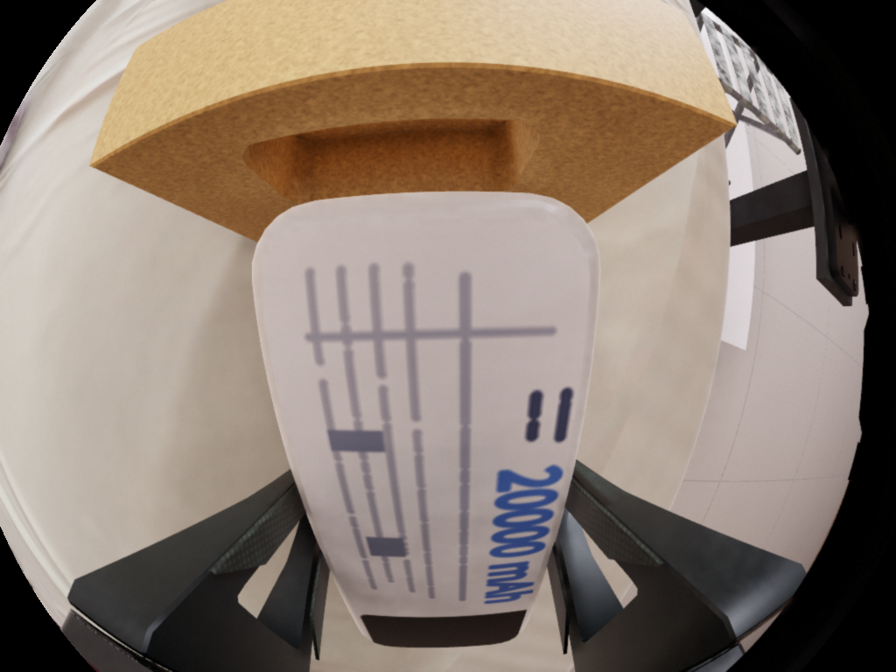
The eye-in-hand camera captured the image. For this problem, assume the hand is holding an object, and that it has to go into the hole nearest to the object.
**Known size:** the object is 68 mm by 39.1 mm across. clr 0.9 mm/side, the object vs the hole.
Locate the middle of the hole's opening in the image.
(390, 165)
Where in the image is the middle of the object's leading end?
(423, 199)
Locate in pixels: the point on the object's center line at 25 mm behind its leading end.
(426, 313)
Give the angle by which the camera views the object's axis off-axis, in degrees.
83.0°
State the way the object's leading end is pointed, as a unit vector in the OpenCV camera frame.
[-0.02, -0.96, -0.28]
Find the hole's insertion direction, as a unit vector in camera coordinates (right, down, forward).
[-0.04, -1.00, -0.03]
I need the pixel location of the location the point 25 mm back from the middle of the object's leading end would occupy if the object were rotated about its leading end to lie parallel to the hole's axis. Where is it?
(427, 316)
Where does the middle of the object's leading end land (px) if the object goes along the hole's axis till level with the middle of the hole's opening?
(422, 143)
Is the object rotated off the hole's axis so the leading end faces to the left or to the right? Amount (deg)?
left, 0.7°
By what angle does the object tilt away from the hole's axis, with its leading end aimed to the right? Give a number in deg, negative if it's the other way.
-0.7
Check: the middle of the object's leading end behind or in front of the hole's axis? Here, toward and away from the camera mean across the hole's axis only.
in front
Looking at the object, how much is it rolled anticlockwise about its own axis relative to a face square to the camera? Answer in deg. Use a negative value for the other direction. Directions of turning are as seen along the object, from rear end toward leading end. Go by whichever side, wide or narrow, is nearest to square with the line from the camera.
2.0
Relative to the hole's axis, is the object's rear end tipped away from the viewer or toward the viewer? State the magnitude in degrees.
away, 14.6°
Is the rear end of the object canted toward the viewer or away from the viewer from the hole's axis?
away
